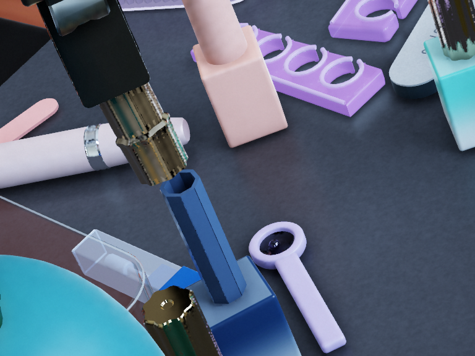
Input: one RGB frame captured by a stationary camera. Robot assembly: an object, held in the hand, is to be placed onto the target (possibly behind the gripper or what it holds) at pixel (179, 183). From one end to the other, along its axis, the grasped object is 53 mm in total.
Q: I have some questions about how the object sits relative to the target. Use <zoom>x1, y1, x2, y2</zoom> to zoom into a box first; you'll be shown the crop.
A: <zoom>70, 30, 280, 240</zoom>
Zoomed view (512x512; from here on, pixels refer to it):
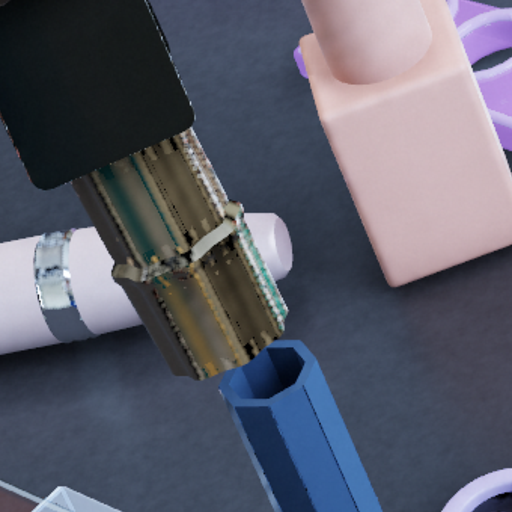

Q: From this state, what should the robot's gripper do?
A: Tilt the object's back end 3° right and 12° toward the camera, pivoting on its leading end. Move the object 3 mm right and 4 mm away from the camera. Then slide it straight on.
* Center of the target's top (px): (267, 373)
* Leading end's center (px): (230, 341)
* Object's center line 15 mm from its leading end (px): (179, 245)
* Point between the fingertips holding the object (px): (103, 121)
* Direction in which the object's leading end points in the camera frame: [0.41, 0.80, 0.43]
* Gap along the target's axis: 10 mm
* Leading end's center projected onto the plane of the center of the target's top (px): (255, 396)
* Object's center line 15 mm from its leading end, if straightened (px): (190, 253)
